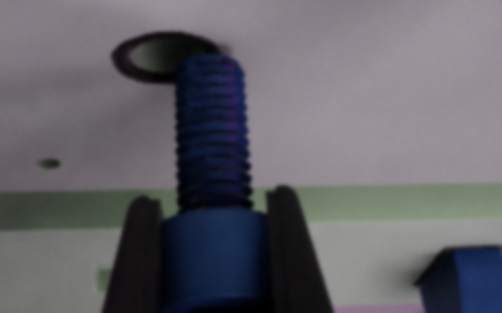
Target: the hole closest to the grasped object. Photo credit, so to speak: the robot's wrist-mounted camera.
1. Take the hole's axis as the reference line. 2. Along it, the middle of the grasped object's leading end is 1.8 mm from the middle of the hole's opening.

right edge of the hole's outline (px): (206, 57)
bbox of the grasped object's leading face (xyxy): [174, 53, 244, 84]
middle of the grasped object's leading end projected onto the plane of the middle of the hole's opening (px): (208, 55)

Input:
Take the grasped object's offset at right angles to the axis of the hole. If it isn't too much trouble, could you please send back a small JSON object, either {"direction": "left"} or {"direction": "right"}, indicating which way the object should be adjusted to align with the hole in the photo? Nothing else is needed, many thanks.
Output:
{"direction": "left"}
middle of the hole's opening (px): (167, 59)
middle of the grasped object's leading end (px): (209, 69)
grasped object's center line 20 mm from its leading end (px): (217, 257)
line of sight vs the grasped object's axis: 65 deg

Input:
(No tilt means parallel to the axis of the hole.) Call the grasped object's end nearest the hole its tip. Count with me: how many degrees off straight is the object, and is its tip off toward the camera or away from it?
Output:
3 degrees, toward the camera.
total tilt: 3 deg
